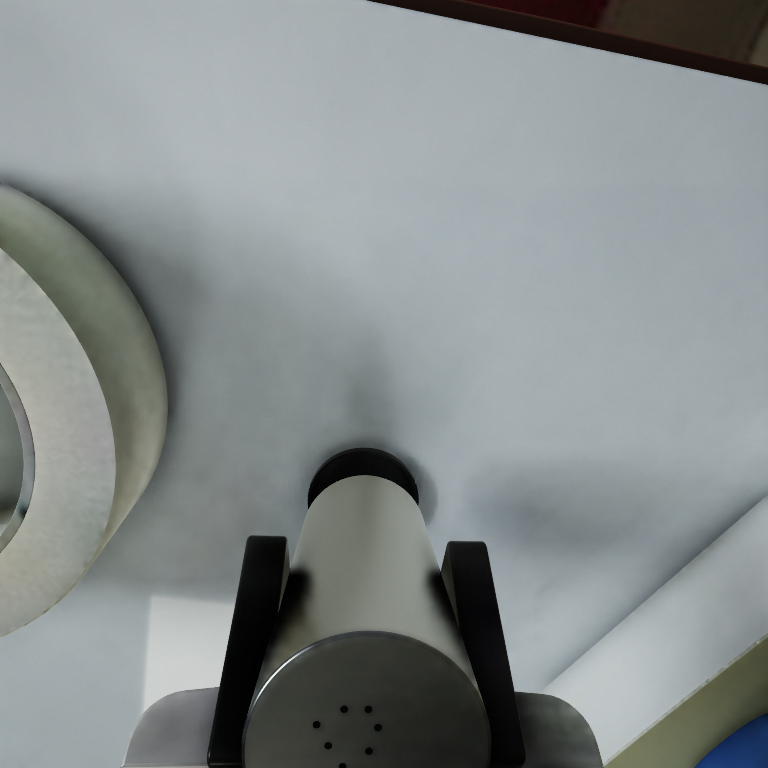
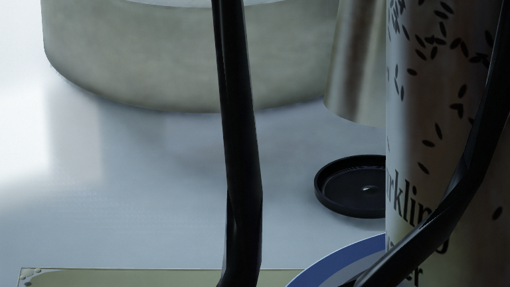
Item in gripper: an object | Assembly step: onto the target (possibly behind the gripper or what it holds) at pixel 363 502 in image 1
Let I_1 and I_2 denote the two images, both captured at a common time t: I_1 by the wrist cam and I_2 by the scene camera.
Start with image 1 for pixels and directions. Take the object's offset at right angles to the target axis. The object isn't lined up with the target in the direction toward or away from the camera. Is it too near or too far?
Too near

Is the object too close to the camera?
Yes.

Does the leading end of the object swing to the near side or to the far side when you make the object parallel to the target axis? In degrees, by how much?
Near side, 12.3°
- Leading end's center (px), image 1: x=364, y=535
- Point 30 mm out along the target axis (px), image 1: x=363, y=562
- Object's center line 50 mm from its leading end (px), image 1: x=365, y=637
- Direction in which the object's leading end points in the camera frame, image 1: [-0.04, -0.10, 0.99]
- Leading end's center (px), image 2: x=377, y=109
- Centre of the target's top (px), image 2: x=370, y=181
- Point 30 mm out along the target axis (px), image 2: x=370, y=89
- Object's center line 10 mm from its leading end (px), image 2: x=383, y=76
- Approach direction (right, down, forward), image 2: [0.03, 0.88, 0.47]
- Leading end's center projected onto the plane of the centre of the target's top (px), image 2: x=377, y=178
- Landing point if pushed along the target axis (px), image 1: x=363, y=493
